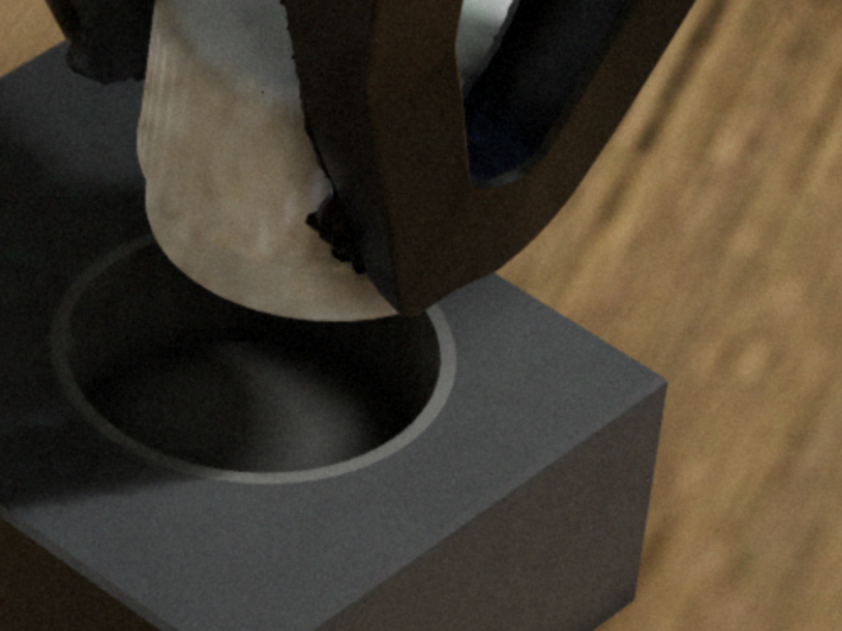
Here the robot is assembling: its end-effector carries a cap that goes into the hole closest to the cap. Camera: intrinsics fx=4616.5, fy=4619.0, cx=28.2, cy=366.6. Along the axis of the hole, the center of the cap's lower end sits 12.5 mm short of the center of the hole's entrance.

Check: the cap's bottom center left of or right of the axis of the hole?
Right
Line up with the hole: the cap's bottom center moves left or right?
Left
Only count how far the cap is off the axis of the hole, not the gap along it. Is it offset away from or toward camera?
Away
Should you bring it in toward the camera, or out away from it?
In toward the camera
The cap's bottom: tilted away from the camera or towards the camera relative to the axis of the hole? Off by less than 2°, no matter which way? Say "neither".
neither
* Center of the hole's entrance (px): (253, 347)
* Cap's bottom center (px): (320, 212)
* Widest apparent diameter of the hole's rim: 375 px
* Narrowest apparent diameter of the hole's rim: 242 px
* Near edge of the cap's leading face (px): (312, 323)
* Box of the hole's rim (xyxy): [65, 228, 440, 472]
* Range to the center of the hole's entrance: 38.7 cm
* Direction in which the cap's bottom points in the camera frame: [-0.03, 0.76, 0.64]
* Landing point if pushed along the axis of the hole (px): (310, 328)
